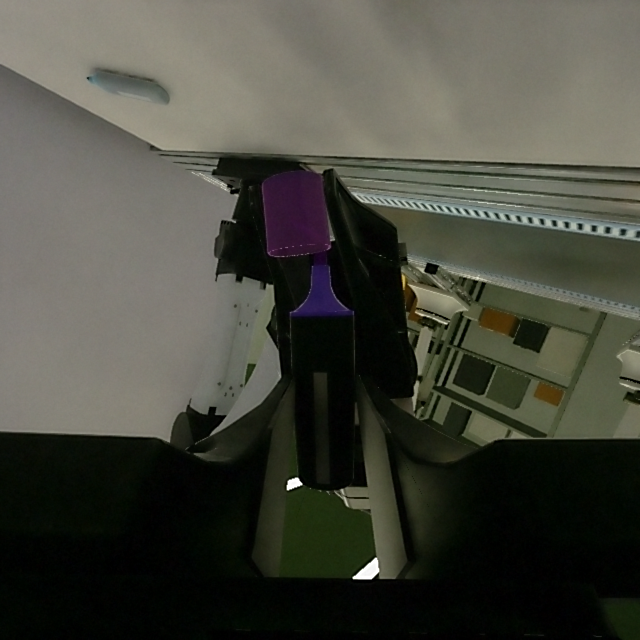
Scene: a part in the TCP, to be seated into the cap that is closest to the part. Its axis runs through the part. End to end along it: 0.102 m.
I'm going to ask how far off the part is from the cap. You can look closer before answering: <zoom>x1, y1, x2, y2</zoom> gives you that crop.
<zoom>240, 190, 400, 350</zoom>
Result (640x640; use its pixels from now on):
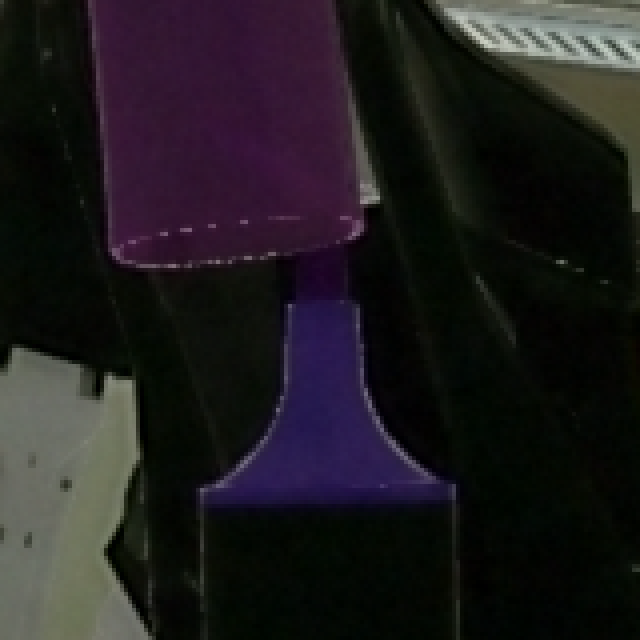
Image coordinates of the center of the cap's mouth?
[238, 242]
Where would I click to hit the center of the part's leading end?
[322, 241]
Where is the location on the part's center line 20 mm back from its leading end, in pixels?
[326, 429]
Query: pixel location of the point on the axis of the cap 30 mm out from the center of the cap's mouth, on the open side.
[267, 524]
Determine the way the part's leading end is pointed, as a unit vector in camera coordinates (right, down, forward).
[-0.02, -1.00, -0.04]
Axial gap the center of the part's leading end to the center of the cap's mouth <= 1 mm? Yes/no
yes
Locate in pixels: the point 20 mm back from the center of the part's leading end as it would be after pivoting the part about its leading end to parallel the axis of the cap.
[341, 428]
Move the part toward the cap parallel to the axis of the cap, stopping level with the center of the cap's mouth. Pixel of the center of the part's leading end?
[321, 235]
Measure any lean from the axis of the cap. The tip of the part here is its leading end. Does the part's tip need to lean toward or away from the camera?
It needs to lean away from the camera.
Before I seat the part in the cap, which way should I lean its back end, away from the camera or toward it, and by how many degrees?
Toward the camera, by 5 degrees.
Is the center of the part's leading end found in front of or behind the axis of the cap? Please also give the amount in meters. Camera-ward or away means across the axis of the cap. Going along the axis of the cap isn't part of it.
0.001 m behind
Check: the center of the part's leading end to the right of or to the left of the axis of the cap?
right
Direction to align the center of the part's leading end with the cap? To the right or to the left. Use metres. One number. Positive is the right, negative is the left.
-0.009
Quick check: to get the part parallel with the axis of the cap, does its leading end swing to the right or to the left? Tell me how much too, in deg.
5° left
